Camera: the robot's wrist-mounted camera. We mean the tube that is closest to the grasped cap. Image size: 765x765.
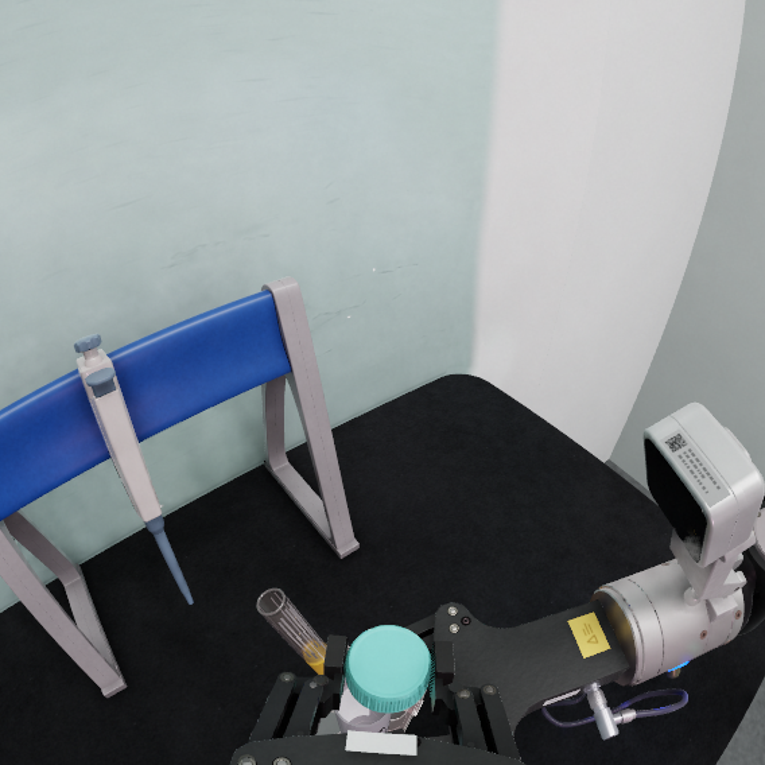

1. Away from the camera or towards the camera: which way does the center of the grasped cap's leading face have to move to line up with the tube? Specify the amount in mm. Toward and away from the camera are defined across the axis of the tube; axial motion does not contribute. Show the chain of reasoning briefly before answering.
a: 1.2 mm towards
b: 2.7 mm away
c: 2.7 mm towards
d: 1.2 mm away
Leading end at (387, 674), tube at (362, 698)
Gap along the axis ≈ 27.1 mm
Pushed straight on, it lands at (385, 693)
Its miss has a component of 5.6 px away from the camera
Scale that way ≈ 2.05 px/mm
Offset = 5.6 / 2.05 = 2.7 mm
So: c
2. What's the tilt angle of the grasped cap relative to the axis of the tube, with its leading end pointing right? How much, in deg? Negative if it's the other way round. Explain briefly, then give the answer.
Leading end at (387, 674)
10 mm back along its center line: (388, 664)
If it were straight, that would be at (388, 665)
The difference has a component of 0.1 px right
At about 2.57 px/mm, that's 0.1 / 2.57 = 0.0 mm
Its rear end leans asin(0.0 / 10) = 0° that way
So: 0
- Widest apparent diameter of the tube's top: 61 px
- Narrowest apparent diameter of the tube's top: 57 px
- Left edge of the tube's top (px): (331, 696)
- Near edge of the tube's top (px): (360, 727)
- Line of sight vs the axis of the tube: 17°
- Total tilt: 3°
